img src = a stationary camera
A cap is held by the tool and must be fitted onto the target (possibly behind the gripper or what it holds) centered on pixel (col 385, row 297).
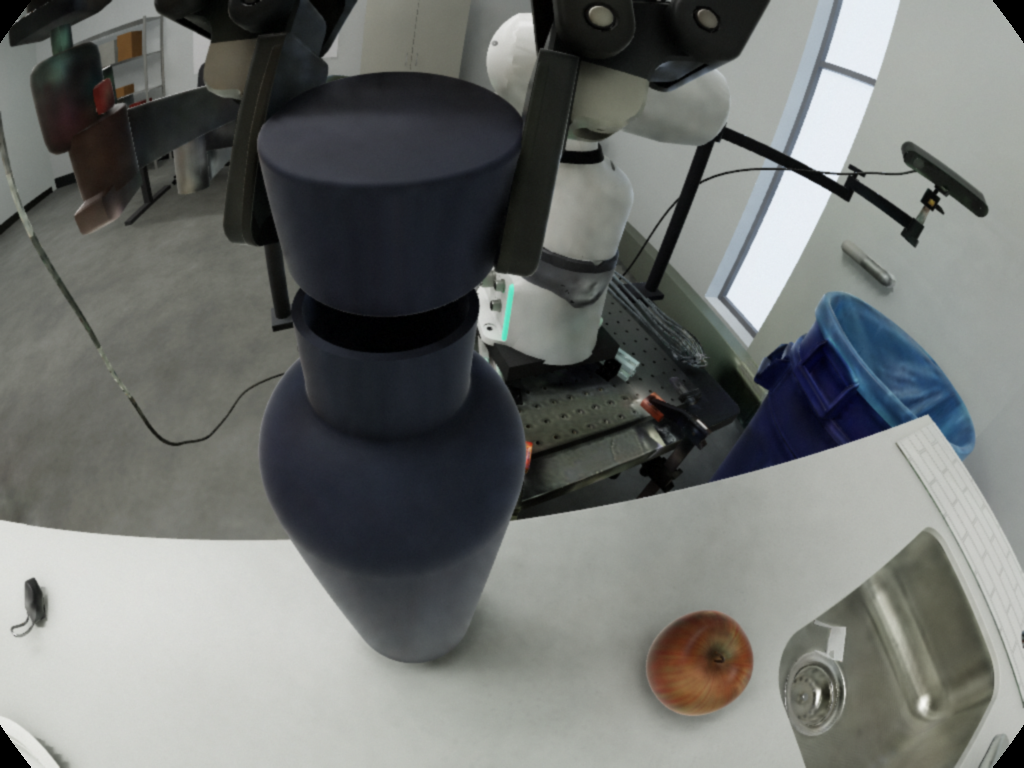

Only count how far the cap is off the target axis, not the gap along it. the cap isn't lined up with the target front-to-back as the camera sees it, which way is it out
back, away from the camera
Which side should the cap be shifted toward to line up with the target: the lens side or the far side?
the lens side
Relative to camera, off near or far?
Far
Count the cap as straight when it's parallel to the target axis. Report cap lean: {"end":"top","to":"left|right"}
{"end":"top","to":"left"}
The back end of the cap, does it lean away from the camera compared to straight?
No
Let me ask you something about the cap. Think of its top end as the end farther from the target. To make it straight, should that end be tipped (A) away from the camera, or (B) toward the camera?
A
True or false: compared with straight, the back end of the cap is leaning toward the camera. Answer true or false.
true
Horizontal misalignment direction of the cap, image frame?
right
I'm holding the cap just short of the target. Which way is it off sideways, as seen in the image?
Right.
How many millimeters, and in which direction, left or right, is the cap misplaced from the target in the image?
1.2 mm, right
